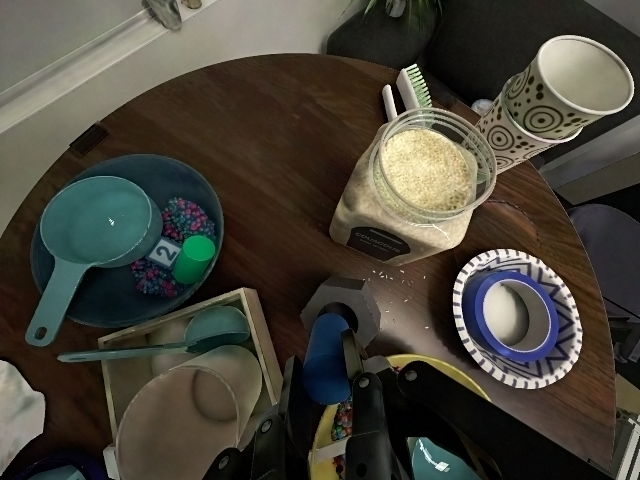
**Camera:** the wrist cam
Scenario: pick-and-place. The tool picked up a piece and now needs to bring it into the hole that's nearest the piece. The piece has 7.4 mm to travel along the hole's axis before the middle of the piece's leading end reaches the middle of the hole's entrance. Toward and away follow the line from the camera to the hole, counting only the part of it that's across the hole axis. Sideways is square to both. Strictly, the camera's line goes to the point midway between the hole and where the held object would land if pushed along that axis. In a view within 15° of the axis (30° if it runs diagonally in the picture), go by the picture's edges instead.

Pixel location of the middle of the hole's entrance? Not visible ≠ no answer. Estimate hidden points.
(337, 322)
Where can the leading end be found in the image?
(331, 330)
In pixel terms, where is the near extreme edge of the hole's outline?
(347, 305)
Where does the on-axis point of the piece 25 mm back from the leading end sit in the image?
(329, 346)
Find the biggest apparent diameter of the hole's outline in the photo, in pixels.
43
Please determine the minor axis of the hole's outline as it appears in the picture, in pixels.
39
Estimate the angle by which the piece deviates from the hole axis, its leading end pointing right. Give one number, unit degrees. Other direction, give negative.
-11
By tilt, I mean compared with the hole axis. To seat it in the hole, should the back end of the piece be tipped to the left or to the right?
left
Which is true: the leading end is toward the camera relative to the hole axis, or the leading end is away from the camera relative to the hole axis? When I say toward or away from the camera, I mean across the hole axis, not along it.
away
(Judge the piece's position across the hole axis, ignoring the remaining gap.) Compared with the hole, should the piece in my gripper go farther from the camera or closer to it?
It should go closer to the camera.
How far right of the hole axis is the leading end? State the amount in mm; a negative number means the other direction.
-1.1
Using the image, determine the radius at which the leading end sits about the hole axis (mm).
5.5
